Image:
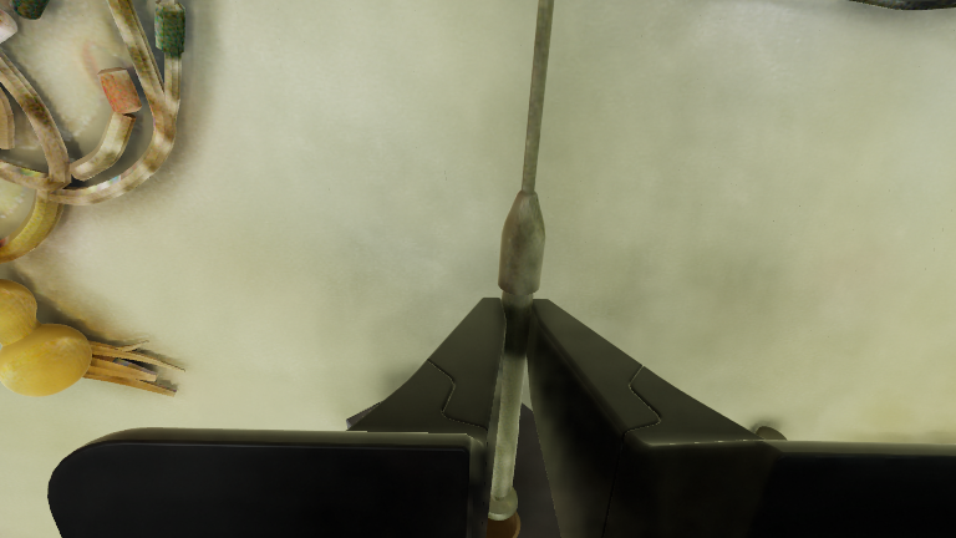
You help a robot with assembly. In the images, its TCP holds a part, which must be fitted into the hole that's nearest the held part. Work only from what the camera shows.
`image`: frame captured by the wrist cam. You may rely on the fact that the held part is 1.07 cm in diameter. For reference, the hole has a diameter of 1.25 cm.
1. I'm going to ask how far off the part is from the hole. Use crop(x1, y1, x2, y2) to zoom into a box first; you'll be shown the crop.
crop(450, 378, 610, 538)
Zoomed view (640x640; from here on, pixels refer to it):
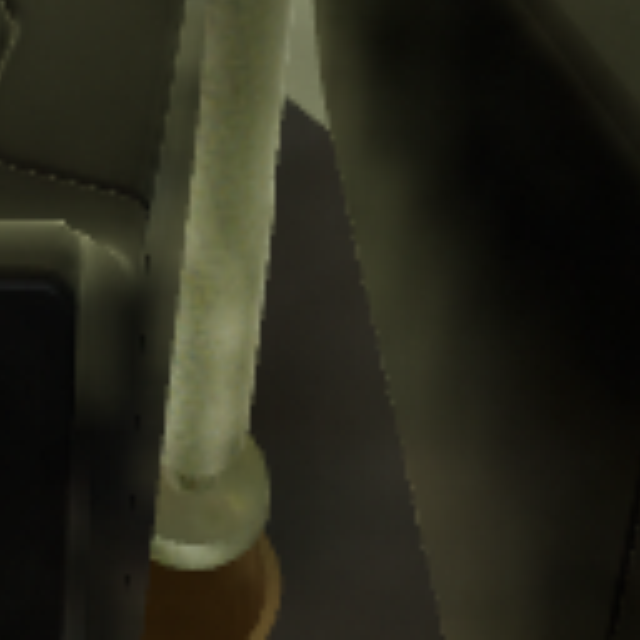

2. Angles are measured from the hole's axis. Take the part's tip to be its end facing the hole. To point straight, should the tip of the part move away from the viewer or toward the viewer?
toward

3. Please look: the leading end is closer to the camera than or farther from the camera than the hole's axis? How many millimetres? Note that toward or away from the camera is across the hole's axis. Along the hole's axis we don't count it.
4.3 mm farther

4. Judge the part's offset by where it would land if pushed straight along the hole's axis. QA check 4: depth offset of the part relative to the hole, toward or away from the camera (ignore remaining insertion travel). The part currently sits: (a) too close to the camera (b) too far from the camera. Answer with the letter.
b

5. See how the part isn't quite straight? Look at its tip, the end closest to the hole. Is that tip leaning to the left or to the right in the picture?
Left

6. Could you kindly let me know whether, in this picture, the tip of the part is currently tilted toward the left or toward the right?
The tip is tilted toward the left.
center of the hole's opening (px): (170, 582)
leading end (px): (187, 510)
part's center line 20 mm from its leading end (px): (206, 308)
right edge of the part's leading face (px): (263, 512)
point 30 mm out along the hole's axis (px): (156, 248)
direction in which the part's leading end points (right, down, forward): [-0.04, 0.86, 0.51]
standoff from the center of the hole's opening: 1.2 mm
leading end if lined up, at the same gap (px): (169, 570)
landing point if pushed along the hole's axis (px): (187, 522)
